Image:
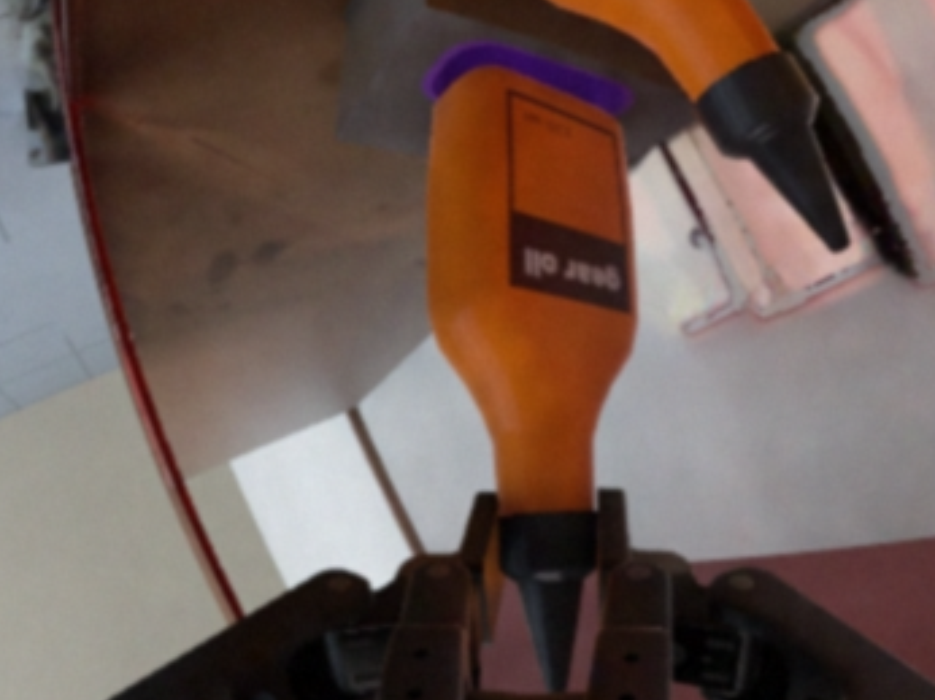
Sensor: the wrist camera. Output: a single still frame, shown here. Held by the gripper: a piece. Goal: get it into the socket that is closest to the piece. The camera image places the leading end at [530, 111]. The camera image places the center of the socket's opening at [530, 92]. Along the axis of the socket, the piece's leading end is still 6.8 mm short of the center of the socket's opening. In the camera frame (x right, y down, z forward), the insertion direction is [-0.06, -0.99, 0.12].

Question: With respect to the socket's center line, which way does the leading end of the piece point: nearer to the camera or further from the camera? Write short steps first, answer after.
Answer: If it were straight, the piece would be seen about 58° from end-on
It's seen about 53° from end-on
Its rear end leans 58 - 53 = 5° nearer to the camera, so its leading end points further from the camera
Final answer: further
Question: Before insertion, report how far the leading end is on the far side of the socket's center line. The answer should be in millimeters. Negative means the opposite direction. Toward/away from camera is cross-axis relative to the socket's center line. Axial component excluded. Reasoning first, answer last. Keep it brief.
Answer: Leading end at [530, 111], socket at [530, 92]
Gap along the axis ≈ 6.8 mm
Pushed straight in, it lands at [529, 92]
Its miss has a component of 0.4 px further from the camera
Scale that way ≈ 1.77 px/mm
Offset = 0.4 / 1.77 = 0.2 mm
Final answer: 0.2
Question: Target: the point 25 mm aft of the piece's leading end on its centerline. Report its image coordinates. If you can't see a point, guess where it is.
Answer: [532, 181]
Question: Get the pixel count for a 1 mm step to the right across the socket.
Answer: 3.3
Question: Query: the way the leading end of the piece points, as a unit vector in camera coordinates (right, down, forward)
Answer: [-0.06, -0.98, 0.21]
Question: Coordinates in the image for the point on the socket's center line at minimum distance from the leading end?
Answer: [531, 111]
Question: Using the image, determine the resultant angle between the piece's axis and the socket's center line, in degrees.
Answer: 6
